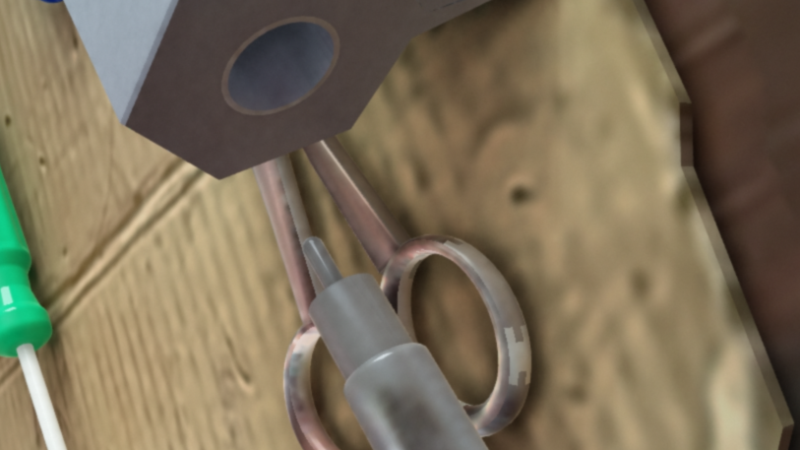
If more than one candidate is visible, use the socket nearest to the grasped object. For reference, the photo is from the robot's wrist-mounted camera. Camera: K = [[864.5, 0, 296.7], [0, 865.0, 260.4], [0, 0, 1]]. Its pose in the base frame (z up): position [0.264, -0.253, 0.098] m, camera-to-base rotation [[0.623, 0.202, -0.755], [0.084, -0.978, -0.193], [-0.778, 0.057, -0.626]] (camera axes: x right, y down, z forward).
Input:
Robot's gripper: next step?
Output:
Shift the grasped object 0.68 cm right and 0.32 cm toward the camera. Then push it straight in.

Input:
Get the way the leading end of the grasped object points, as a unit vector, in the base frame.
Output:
[-0.77, 0.64, 0.01]

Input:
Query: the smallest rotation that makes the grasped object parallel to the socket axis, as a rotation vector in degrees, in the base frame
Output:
[-1, -1, 0]

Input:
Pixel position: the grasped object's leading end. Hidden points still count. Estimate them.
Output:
[308, 239]

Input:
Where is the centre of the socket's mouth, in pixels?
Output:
[281, 68]

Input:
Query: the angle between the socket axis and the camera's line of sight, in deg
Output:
52 deg

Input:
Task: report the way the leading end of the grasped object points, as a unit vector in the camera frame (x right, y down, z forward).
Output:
[-0.43, -0.78, 0.45]

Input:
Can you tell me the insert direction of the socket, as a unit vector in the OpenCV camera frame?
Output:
[-0.42, -0.79, 0.45]

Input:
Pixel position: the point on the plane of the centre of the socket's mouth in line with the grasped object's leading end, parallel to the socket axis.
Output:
[239, 113]
